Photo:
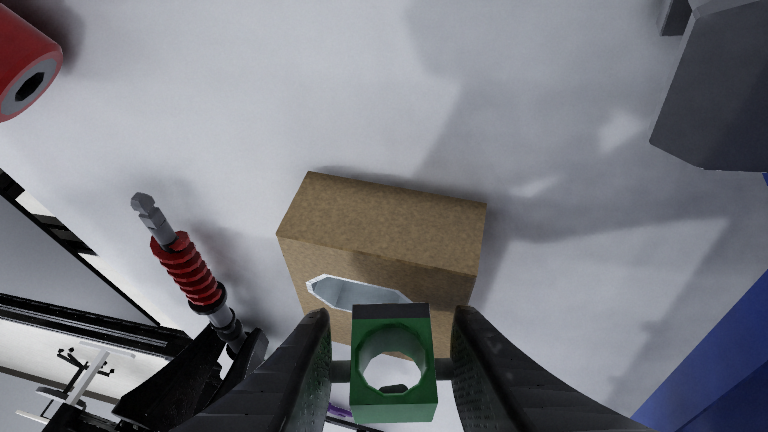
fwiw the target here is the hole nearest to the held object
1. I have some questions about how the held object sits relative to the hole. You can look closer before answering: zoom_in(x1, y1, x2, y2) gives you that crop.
zoom_in(210, 92, 550, 432)
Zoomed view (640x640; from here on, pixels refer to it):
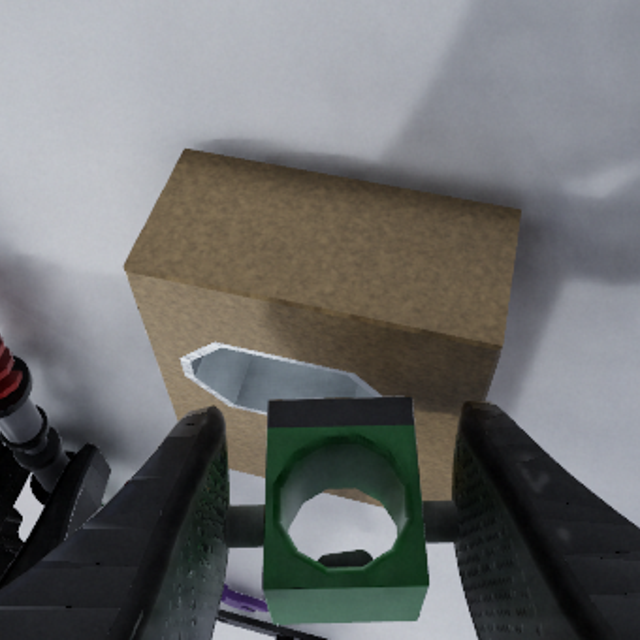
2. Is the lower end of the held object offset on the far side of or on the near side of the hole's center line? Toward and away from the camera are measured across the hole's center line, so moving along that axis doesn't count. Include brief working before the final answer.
Leading end at x=340, y=424, hole at x=286, y=391
Gap along the axis ≈ 10.0 mm
Pushed straight in, it lands at x=354, y=371
Its miss has a component of 38.6 px to the near side
Scale that way ≈ 2.6 px/mm
Offset = 38.6 / 2.6 = 14.8 mm
So: near side
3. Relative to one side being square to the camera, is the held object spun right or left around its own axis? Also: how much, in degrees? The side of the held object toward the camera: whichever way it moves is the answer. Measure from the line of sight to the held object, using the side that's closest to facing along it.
right, 1°
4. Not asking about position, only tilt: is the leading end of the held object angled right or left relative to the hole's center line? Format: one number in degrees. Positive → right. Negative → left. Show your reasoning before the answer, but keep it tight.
Leading end at x=340, y=424
20 mm back along its center line: x=343, y=552
If it were straight, that would be at x=307, y=547
The difference has a component of 36.4 px right
At about 6.86 px/mm, that's 36.4 / 6.86 = 5.3 mm
Its back end leans asin(5.3 / 20) = 15° that way, so its leading end points left
So: -15
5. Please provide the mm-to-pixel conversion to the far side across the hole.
2.4
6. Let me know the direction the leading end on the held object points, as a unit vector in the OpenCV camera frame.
[-0.02, -0.78, 0.62]
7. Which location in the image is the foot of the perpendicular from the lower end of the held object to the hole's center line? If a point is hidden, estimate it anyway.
x=270, y=440
